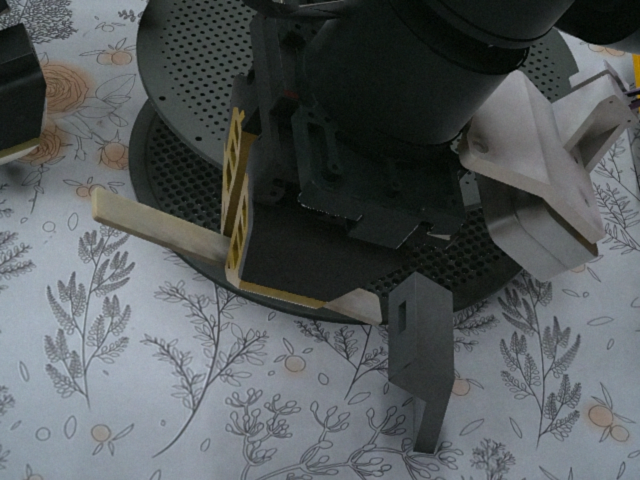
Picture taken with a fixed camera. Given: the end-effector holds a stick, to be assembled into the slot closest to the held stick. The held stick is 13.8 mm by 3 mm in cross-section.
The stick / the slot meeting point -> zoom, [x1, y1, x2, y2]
[330, 250, 440, 360]
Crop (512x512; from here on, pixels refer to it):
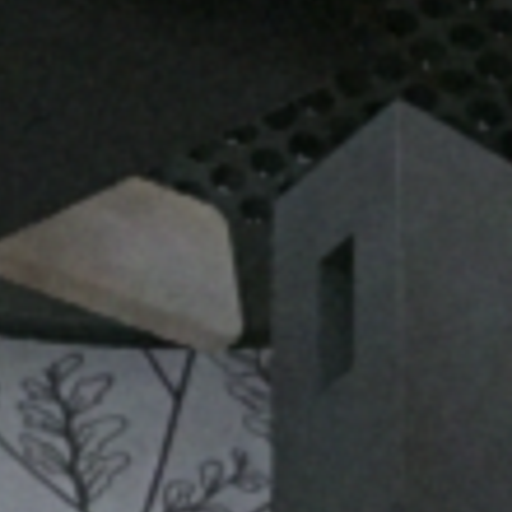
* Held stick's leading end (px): [226, 285]
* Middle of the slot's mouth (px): [336, 312]
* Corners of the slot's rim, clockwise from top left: [318, 261], [355, 230], [355, 365], [318, 396]
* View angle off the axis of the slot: 62°
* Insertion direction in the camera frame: [0.79, 0.46, 0.41]
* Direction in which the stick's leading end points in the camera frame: [0.78, 0.31, 0.54]
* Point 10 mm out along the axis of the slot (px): [245, 260]
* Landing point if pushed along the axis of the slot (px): [316, 336]
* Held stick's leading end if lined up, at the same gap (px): [246, 261]

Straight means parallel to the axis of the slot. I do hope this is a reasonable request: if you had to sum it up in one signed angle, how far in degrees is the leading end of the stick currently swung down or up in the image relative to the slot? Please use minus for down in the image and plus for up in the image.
+7°

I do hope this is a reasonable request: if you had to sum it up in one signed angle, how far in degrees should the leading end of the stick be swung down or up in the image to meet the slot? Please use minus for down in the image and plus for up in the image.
-7°

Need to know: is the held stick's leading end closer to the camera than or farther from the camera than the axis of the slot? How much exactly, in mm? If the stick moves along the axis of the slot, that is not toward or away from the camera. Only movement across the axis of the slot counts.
1 mm farther

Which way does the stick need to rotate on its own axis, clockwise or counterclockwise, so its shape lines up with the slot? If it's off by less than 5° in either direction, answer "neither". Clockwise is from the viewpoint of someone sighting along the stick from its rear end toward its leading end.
neither

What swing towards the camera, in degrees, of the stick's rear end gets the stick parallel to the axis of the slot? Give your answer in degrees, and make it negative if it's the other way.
-9
